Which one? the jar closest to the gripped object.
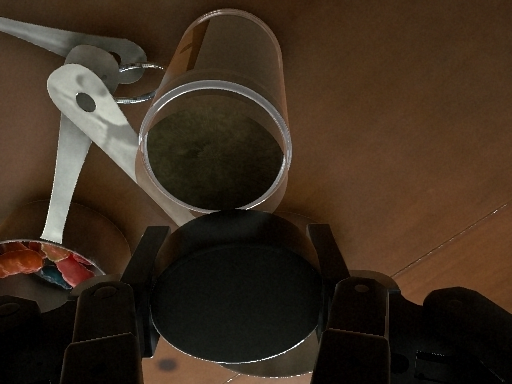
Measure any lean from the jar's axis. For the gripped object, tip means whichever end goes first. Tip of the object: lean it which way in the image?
Right
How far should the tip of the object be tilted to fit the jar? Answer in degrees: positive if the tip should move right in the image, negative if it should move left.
+4.5°
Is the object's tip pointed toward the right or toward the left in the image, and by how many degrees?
Toward the left, 4.5°
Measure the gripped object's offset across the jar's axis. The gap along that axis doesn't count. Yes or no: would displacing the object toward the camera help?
Yes
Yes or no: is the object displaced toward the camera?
No
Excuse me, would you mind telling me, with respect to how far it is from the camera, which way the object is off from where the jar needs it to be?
Too far from the camera
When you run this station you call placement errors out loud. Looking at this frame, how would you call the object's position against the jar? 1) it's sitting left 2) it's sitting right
2
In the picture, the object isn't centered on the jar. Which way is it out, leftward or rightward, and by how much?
Rightward, 9 mm
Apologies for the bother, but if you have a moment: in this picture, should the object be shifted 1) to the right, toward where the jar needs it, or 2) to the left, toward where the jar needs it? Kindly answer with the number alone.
2
